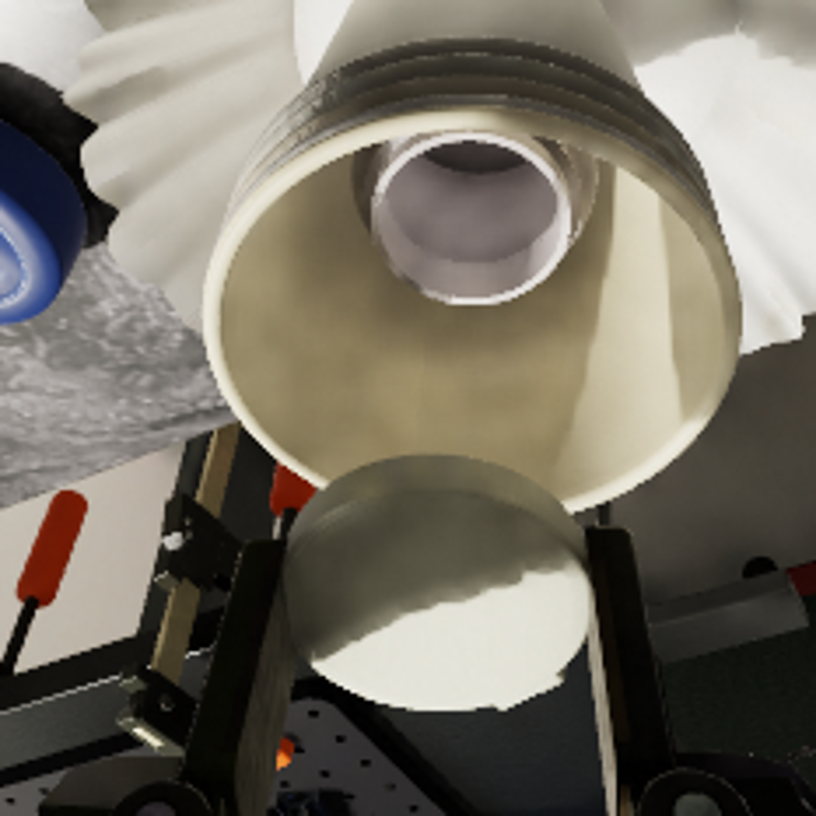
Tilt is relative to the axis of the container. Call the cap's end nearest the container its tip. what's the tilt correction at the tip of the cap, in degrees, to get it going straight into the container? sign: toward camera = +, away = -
+6°
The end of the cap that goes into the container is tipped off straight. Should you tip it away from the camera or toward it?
toward
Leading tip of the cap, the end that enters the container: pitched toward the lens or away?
Away
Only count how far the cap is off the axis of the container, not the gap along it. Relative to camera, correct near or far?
Near
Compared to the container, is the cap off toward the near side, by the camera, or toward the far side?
Toward the far side, 12.5 mm.
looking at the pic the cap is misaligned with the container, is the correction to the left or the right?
to the right
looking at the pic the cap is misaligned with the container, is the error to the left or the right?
to the left
